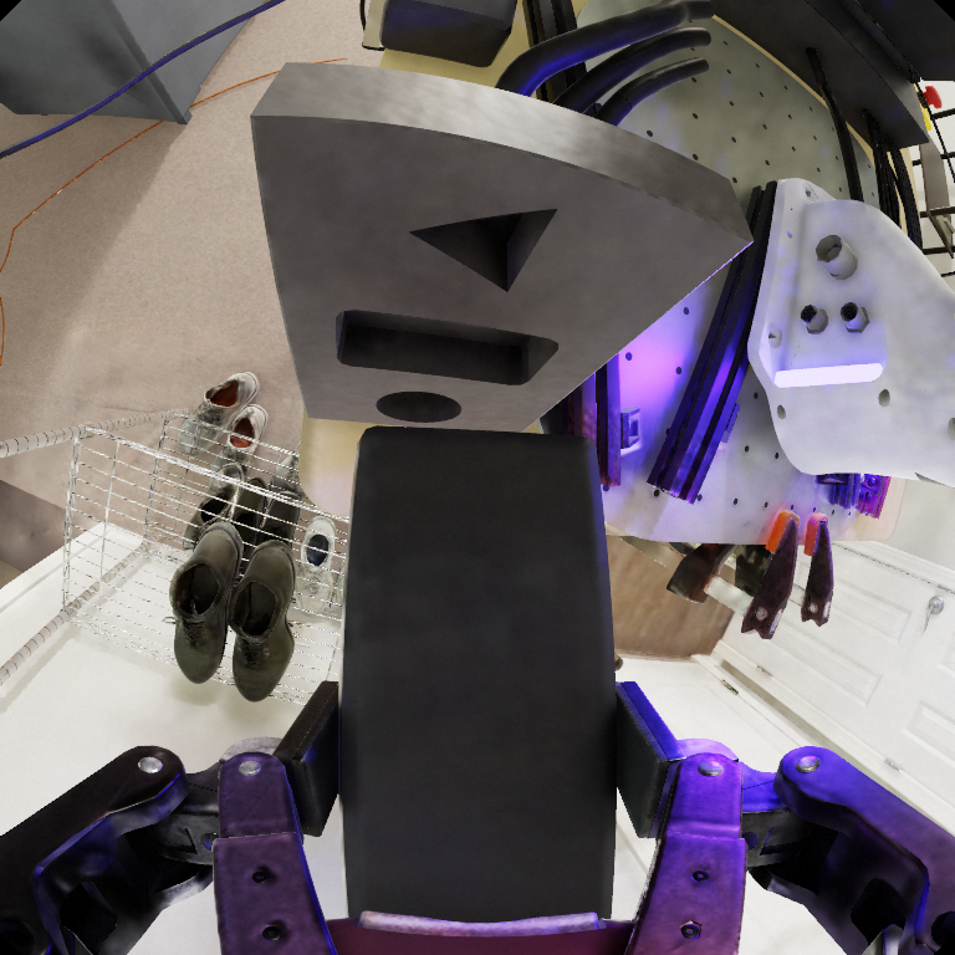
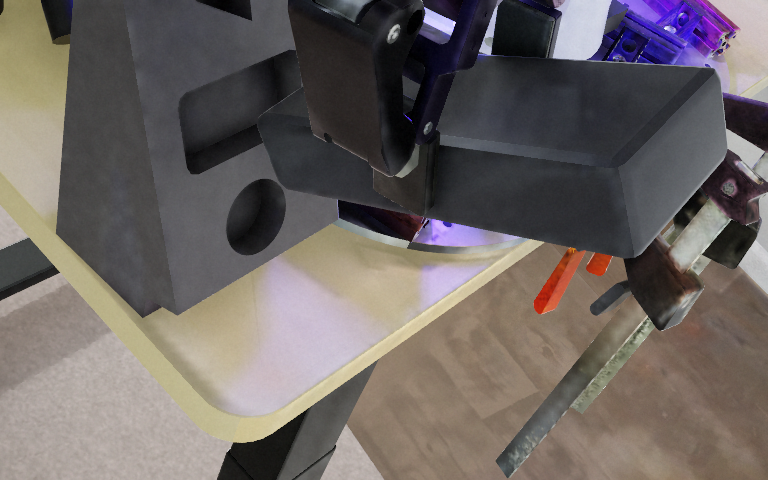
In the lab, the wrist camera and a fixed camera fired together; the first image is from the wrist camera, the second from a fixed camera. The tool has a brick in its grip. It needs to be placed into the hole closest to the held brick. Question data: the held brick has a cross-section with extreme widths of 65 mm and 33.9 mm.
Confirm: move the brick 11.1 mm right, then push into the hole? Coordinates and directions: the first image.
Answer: No. That move goes the wrong way. Tilt the brick's back end 10.9° away from the camera, pivoting on its leading end. Roll it 9.1° clockwise, as seen from its back end. Move the brick 11.1 mm left. Then guide it straight in.
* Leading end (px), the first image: (475, 451)
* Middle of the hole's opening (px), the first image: (443, 351)
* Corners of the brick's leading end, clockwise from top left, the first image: (363, 420), (594, 432), (563, 476), (374, 469)
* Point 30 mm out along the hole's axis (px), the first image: (438, 442)
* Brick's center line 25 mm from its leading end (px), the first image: (475, 534)
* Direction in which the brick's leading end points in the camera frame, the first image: [0.00, -0.92, 0.40]
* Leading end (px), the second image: (318, 115)
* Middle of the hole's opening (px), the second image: (244, 110)
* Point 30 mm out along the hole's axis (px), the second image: (295, 129)
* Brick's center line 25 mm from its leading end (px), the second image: (361, 121)
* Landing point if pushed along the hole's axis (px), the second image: (262, 96)
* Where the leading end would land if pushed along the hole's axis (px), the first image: (478, 352)
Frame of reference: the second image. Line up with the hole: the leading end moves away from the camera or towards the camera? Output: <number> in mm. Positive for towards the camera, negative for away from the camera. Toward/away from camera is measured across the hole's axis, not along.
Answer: 7.4
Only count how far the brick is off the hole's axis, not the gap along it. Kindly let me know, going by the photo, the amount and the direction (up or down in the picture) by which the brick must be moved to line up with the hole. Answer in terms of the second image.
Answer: Down, 8.3 mm
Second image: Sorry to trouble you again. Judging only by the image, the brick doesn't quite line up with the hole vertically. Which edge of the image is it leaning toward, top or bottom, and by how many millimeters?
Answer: Top, 8.3 mm
